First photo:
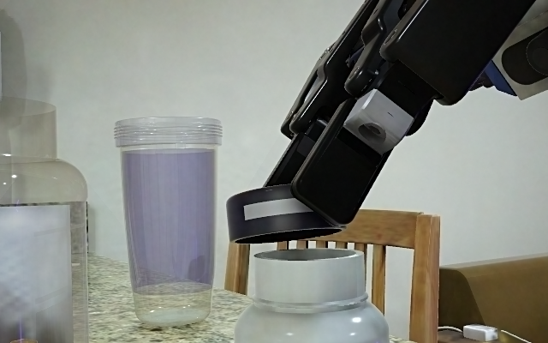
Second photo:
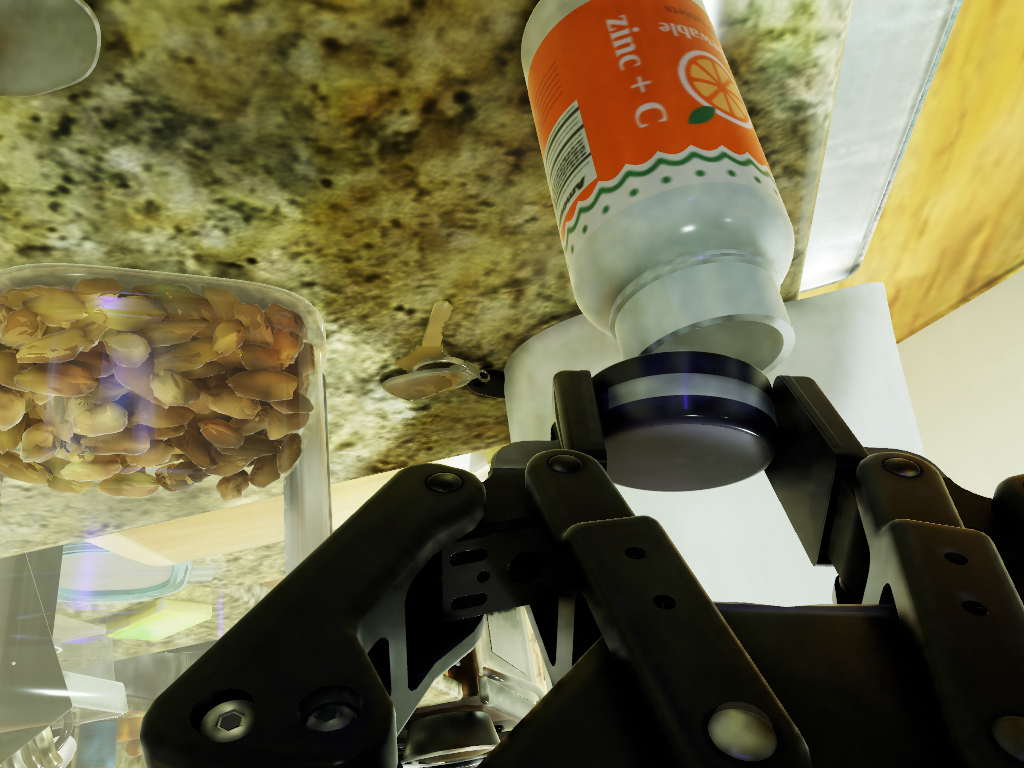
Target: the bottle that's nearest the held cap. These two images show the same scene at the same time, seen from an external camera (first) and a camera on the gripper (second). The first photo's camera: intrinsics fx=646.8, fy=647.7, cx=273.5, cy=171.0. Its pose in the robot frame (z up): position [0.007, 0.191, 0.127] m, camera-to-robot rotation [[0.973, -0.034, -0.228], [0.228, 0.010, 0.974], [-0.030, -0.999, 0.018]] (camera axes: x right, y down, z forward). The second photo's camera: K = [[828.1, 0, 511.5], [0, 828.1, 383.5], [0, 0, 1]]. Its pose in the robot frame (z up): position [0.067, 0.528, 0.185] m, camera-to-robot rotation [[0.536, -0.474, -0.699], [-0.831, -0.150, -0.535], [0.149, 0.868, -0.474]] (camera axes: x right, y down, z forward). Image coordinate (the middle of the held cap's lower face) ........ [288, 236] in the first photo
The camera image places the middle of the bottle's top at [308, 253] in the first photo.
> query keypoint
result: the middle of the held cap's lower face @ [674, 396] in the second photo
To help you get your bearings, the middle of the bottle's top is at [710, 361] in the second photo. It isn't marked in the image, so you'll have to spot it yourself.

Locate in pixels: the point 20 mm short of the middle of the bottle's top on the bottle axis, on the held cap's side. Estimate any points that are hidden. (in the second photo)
[736, 446]

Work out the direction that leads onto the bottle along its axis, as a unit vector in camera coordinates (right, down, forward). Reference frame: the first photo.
[0.03, 1.00, -0.02]

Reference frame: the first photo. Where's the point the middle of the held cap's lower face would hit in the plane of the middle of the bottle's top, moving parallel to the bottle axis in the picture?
[288, 252]

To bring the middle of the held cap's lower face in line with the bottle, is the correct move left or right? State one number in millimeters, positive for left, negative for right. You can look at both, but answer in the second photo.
-9.3

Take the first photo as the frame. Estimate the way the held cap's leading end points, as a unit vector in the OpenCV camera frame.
[0.11, 0.98, -0.19]

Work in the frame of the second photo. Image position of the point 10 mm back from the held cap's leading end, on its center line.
[676, 439]

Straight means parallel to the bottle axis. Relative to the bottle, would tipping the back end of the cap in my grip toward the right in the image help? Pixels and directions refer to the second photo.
Yes

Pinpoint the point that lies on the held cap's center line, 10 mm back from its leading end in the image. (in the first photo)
[285, 207]

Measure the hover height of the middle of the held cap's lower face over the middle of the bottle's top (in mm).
5.3 mm

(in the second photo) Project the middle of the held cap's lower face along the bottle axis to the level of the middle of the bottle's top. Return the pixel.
[668, 375]

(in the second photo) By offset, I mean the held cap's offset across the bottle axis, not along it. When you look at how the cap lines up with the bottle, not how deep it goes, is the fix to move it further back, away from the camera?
No

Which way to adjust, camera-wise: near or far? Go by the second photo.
Near.

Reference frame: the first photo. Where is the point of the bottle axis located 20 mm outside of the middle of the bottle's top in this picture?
[306, 192]

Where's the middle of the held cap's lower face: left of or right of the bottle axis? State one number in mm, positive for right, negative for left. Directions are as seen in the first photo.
-6.5

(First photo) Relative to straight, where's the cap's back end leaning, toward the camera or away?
It's leaning away from the camera.

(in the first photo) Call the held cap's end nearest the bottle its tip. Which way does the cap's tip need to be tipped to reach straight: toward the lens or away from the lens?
Away from the lens, by 9.7°.

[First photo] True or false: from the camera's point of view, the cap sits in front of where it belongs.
False

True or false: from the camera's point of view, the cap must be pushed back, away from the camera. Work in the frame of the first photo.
False
